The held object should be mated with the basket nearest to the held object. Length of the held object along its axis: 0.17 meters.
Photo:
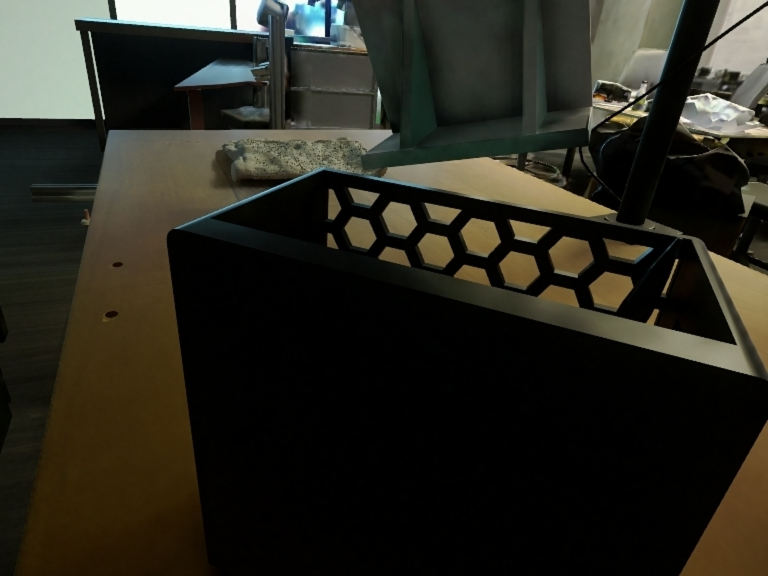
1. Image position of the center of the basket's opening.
(464, 229)
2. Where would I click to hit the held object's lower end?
(478, 144)
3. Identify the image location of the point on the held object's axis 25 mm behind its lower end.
(466, 40)
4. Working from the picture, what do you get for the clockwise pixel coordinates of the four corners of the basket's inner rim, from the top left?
(208, 218), (323, 170), (691, 239), (738, 346)
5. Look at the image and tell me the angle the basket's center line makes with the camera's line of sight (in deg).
70°
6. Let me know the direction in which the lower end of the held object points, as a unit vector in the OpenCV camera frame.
[0.20, 0.87, 0.44]
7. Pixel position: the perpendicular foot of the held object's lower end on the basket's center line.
(478, 145)
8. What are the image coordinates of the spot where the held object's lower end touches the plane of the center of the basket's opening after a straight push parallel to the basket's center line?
(464, 228)
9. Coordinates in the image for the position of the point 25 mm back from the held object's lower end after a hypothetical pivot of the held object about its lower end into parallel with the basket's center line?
(495, 38)
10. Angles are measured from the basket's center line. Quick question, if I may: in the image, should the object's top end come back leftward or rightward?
It should come back 16° rightward.
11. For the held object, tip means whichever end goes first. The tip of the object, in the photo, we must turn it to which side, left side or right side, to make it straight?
left
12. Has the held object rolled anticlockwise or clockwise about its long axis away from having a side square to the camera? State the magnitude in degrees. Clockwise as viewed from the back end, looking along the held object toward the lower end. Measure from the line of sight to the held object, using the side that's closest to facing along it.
clockwise, 14°
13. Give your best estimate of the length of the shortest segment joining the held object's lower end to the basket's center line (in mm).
0.9 mm
